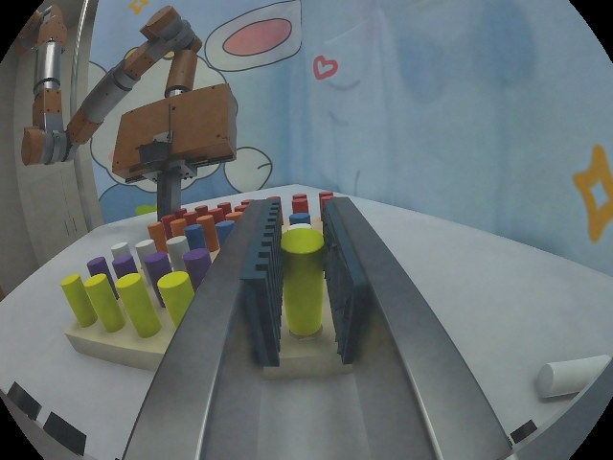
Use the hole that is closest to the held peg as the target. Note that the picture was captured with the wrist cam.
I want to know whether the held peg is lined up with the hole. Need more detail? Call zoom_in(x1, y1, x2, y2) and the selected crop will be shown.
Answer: zoom_in(180, 180, 390, 390)
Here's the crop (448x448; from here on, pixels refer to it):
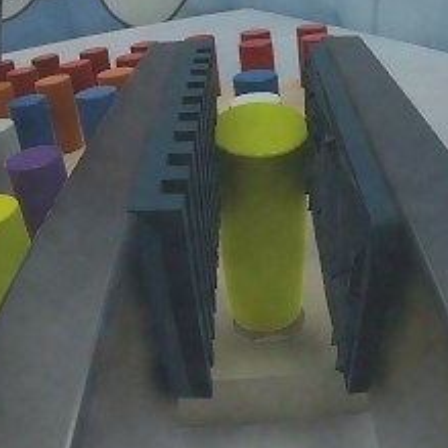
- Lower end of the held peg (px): (265, 302)
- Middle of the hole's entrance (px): (269, 317)
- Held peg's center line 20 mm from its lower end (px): (262, 228)
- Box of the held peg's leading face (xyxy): [227, 274, 302, 332]
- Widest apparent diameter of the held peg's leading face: 75 px
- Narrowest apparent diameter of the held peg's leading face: 58 px
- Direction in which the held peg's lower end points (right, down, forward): [0.01, 0.86, 0.51]
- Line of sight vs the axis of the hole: 48°
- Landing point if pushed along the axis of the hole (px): (267, 322)
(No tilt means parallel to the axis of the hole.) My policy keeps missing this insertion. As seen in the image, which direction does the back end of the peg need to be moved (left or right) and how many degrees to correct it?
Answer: Left, 3 degrees
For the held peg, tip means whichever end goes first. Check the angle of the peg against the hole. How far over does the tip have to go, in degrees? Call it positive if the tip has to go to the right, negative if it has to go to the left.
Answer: +3°
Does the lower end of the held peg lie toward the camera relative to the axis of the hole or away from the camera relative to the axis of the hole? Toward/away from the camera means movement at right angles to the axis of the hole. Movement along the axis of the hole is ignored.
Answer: Toward
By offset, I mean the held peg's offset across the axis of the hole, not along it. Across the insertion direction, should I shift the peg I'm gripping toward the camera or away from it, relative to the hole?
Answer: I should shift it away from the camera.
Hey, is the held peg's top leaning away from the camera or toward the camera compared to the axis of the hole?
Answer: Toward
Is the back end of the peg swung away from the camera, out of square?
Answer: No
